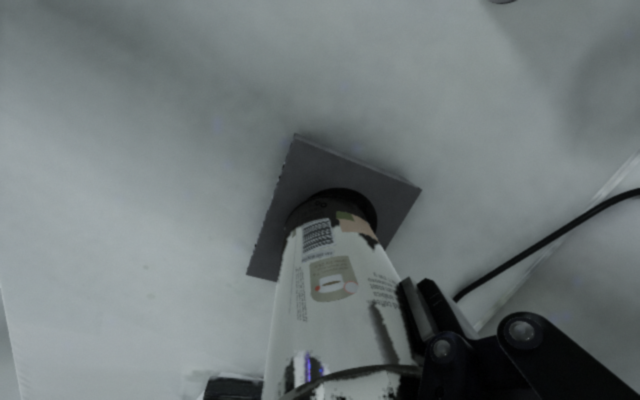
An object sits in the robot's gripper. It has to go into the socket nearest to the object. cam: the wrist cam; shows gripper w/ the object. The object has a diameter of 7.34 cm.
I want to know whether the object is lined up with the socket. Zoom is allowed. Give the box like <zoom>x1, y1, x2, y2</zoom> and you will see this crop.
<zoom>200, 80, 520, 400</zoom>
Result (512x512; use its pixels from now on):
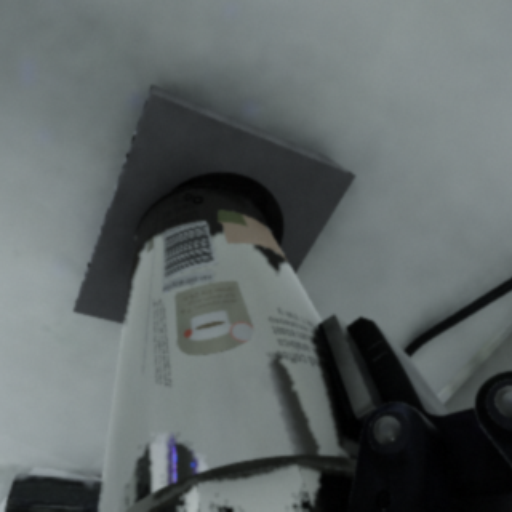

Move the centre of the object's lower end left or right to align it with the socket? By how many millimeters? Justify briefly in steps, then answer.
Leading end at (201, 246), socket at (217, 236)
Gap along the axis ≈ 1.5 mm
Pushed straight in, it lands at (201, 244)
Its miss has a component of 17.2 px left
Scale that way ≈ 1.83 px/mm
Offset = 17.2 / 1.83 = 9.4 mm
Final answer: Right, 9.4 mm

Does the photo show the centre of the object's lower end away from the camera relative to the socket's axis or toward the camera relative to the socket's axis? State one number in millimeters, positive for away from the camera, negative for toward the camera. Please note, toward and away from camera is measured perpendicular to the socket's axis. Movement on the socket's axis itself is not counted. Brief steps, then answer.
Leading end at (201, 246), socket at (217, 236)
Gap along the axis ≈ 1.5 mm
Pushed straight in, it lands at (201, 244)
Its miss has a component of 4.4 px away from the camera
Scale that way ≈ 1.56 px/mm
Offset = 4.4 / 1.56 = 2.8 mm
Final answer: 2.8
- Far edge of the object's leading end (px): (215, 297)
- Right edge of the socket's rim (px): (283, 219)
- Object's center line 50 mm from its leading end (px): (214, 313)
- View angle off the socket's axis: 32 degrees
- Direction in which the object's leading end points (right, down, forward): [-0.08, -0.40, 0.91]
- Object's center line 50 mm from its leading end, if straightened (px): (216, 312)
